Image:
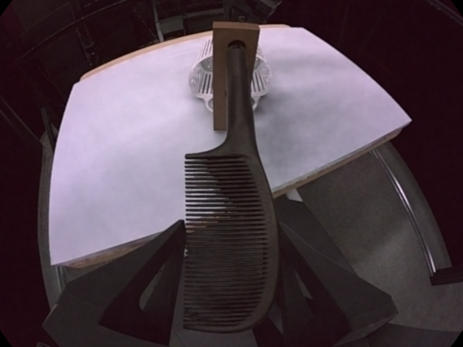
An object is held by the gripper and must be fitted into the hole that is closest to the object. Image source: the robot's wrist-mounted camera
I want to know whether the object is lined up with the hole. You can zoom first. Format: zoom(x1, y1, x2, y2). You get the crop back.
zoom(180, 0, 280, 100)
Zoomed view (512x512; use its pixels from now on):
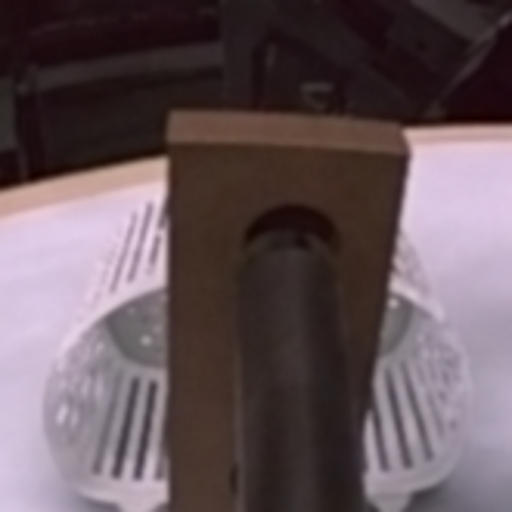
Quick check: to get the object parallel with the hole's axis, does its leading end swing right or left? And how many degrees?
left, 1 degree
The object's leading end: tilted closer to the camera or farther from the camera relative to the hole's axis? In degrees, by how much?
closer, 4 degrees
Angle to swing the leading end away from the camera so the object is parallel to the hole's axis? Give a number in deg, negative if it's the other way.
4
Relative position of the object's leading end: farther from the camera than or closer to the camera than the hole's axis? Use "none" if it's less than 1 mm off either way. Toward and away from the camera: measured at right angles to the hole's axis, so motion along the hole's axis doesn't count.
closer
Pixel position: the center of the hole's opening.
x=292, y=247
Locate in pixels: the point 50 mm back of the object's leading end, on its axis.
x=299, y=434
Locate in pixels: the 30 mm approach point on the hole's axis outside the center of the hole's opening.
x=301, y=316
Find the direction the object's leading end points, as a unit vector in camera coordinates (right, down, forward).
[-0.03, -0.92, 0.39]
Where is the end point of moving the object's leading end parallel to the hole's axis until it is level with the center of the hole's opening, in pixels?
x=281, y=232
